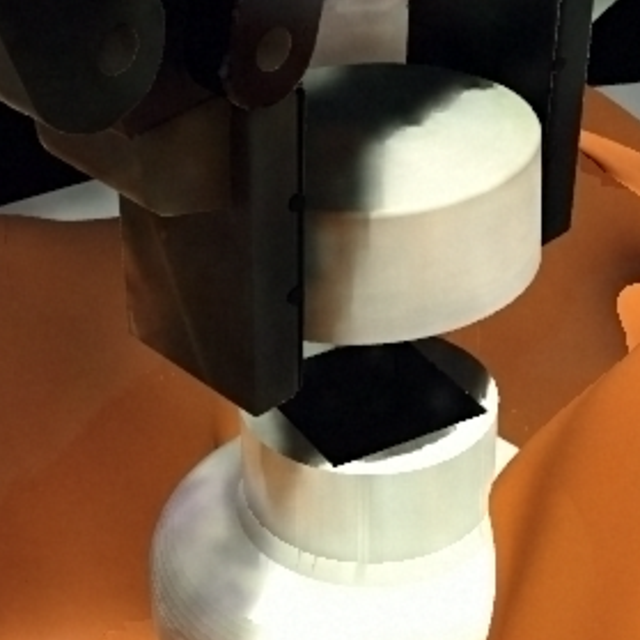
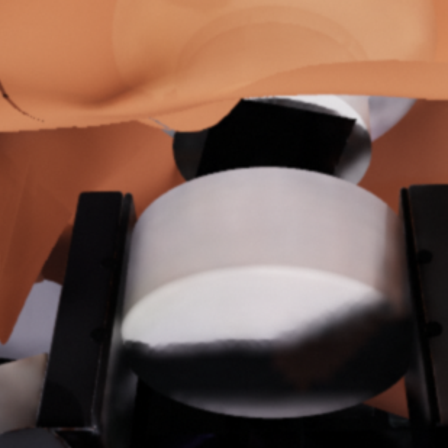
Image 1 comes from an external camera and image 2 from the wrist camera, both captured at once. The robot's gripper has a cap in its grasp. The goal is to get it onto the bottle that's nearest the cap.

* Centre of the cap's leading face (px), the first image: [365, 254]
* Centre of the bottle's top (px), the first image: [367, 395]
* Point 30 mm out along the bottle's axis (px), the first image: [366, 172]
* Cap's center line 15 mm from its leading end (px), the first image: [358, 133]
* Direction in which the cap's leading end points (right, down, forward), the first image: [0.11, 0.86, 0.49]
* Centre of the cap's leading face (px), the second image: [269, 254]
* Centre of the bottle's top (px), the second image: [272, 152]
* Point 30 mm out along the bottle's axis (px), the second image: [268, 318]
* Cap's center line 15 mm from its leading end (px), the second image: [268, 351]
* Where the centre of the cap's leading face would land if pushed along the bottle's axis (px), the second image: [271, 153]
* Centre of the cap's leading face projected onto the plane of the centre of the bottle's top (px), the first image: [365, 393]

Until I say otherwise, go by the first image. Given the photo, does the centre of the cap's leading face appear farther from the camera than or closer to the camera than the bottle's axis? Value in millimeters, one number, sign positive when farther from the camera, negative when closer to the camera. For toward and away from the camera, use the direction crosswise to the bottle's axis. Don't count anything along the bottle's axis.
0.3

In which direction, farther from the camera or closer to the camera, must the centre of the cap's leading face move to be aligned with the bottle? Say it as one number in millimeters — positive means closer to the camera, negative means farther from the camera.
0.3

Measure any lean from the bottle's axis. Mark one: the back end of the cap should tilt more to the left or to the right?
right

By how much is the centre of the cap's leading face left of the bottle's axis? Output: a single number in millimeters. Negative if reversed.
0.2

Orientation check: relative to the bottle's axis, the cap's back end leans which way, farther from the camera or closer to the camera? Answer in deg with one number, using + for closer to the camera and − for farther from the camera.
-2

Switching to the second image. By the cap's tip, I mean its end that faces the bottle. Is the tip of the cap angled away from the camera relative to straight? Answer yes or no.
no
